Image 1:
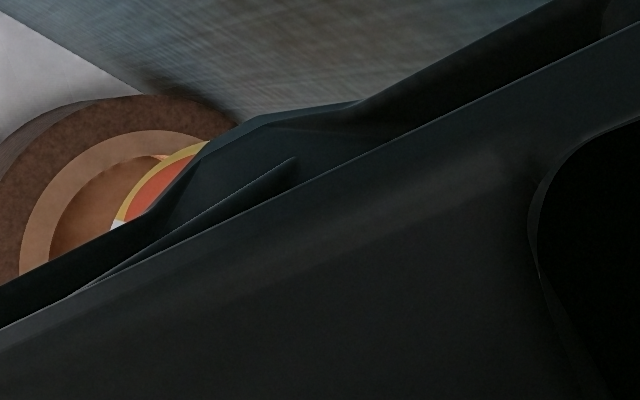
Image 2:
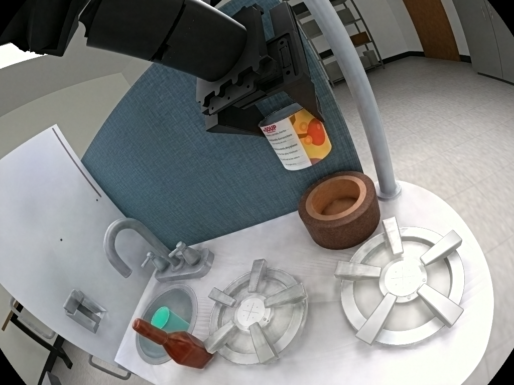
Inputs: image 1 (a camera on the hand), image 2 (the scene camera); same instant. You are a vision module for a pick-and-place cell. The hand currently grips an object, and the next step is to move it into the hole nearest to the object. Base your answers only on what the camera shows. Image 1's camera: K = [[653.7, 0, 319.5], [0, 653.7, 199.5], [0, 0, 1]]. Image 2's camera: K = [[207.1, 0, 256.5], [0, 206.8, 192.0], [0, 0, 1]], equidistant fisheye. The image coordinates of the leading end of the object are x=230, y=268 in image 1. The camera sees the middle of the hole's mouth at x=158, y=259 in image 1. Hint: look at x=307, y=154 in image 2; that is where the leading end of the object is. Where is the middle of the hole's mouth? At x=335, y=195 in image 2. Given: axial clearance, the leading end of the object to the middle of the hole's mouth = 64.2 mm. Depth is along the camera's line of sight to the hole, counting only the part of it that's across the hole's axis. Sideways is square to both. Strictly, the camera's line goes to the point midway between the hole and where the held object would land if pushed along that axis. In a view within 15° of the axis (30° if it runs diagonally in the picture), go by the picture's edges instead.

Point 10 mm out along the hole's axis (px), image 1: x=170, y=264
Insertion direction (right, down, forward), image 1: [-0.57, -0.09, 0.81]
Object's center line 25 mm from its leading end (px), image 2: x=297, y=135
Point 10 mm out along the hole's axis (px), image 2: x=332, y=189
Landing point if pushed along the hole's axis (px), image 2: x=326, y=196
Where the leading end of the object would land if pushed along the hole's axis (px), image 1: x=134, y=231
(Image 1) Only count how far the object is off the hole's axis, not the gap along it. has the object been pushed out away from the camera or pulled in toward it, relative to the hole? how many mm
pulled in toward the camera, 11 mm
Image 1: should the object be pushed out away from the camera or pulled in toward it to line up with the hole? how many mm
pushed out away from the camera, 11 mm
